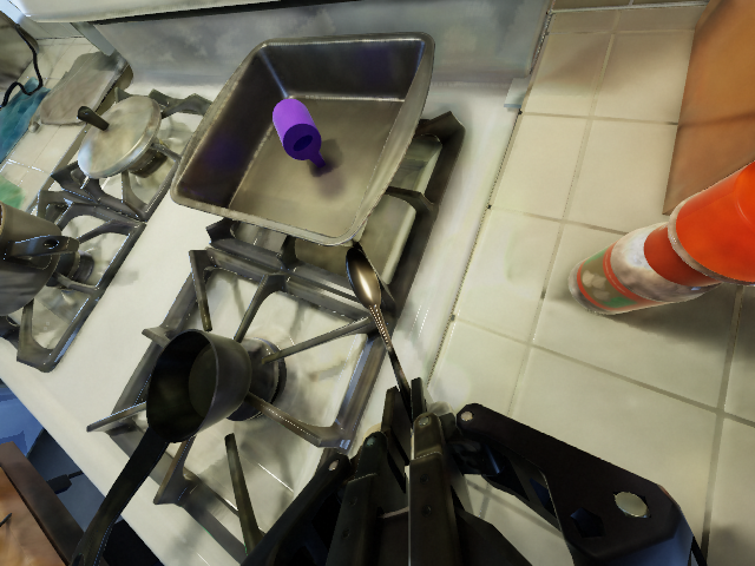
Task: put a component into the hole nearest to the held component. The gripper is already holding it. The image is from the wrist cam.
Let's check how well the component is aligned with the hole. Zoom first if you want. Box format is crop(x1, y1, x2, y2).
crop(200, 80, 500, 380)
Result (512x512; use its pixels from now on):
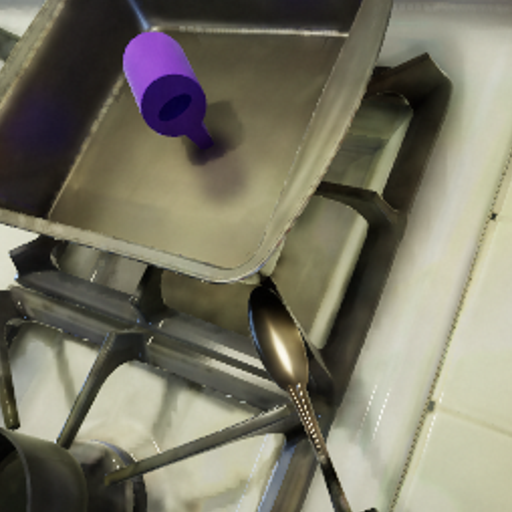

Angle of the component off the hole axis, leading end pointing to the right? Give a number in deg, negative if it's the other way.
2

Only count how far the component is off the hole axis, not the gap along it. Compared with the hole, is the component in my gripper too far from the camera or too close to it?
It's too far from the camera.

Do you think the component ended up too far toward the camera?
No

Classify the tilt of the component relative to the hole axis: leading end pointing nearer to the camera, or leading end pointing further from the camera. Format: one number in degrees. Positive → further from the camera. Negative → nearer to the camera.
4

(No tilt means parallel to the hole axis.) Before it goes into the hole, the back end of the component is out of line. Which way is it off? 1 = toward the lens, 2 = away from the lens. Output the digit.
1
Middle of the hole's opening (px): (174, 107)
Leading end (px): (256, 287)
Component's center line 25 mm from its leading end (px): (272, 329)
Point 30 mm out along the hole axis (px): (191, 143)
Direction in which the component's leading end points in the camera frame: [-0.36, -0.84, 0.40]
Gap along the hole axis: 121.1 mm
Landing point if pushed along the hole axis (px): (181, 124)
